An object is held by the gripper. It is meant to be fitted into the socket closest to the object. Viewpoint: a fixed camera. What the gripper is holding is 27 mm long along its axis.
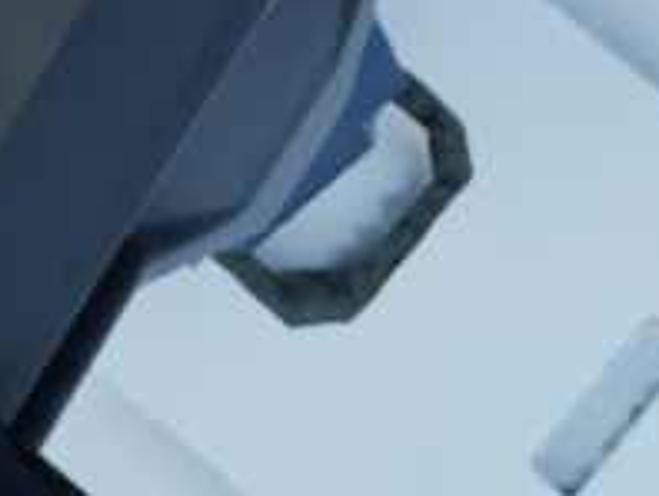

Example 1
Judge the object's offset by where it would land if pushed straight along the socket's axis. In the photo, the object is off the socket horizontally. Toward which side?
The left side

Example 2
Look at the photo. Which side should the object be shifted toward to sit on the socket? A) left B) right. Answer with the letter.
B

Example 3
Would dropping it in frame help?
No
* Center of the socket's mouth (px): [346, 195]
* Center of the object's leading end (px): [280, 164]
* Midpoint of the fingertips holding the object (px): [222, 89]
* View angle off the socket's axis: 11°
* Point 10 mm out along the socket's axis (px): [346, 173]
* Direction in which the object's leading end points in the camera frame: [0.13, 0.35, 0.93]

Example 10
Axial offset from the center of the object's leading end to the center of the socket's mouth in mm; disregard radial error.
Can't tell exactly when looking along the axis: about 3 to 29 mm. A look from the side would help.
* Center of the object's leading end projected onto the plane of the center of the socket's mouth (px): [285, 214]
